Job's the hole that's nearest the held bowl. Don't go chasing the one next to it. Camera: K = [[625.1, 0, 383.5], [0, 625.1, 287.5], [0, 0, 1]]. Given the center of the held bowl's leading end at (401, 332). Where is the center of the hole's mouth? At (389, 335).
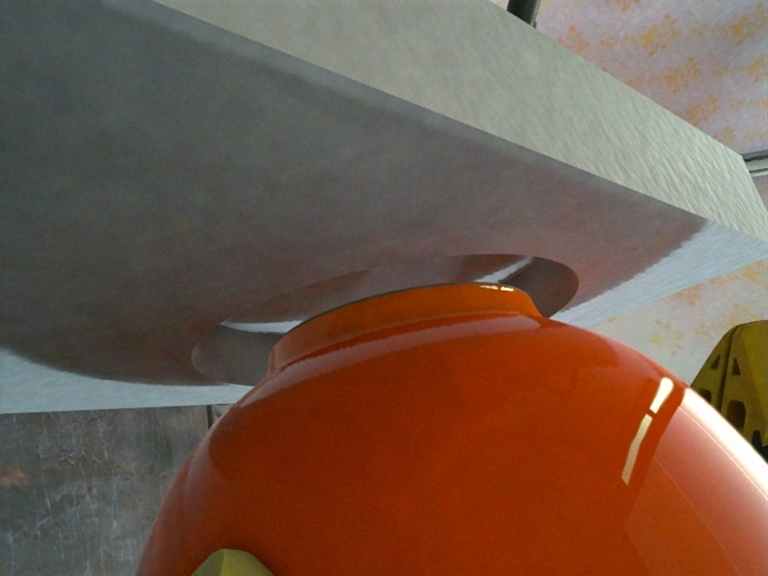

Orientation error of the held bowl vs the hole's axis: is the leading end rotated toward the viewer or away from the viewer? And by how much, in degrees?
away, 1°
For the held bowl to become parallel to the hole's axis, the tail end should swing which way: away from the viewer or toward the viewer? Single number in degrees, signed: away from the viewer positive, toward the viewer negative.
1
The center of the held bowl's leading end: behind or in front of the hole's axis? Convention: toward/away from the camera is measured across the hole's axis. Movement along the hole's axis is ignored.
in front
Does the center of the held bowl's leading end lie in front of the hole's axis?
yes
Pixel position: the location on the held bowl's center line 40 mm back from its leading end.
(445, 538)
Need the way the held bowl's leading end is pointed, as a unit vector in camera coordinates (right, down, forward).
[-0.20, -0.92, 0.35]
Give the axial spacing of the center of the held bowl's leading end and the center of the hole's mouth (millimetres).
3.0 mm
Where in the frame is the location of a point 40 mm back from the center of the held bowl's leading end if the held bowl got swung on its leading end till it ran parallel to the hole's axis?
(445, 538)
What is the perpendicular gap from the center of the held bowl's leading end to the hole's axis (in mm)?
11.8 mm
